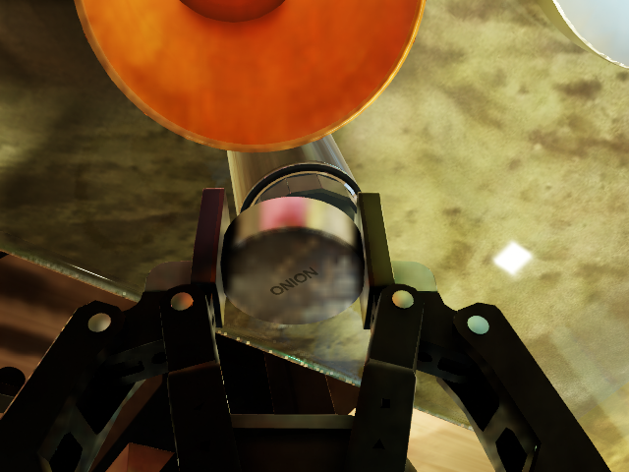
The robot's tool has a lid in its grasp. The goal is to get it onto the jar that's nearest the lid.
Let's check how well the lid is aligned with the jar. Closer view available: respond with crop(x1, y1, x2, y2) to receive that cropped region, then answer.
crop(140, 100, 440, 400)
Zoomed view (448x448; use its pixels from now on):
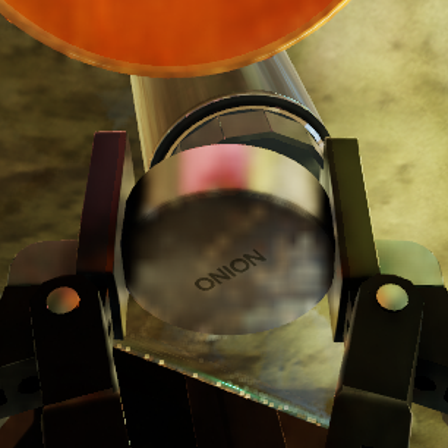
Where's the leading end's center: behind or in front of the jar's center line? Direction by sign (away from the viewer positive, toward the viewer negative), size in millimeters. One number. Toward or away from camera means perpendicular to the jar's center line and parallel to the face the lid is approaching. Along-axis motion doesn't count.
-2
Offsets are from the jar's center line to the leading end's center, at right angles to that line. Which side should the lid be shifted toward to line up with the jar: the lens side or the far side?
the far side
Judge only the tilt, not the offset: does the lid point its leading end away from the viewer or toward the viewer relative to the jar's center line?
toward
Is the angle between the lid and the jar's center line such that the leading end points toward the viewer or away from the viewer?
toward
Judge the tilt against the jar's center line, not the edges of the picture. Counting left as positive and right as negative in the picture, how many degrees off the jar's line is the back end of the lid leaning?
11°
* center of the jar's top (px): x=253, y=207
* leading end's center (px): x=228, y=224
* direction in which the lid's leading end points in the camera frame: [-0.03, -0.69, 0.72]
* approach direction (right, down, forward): [-0.20, -0.57, 0.80]
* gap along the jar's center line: 5 mm
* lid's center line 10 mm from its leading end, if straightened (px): x=237, y=254
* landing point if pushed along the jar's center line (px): x=224, y=210
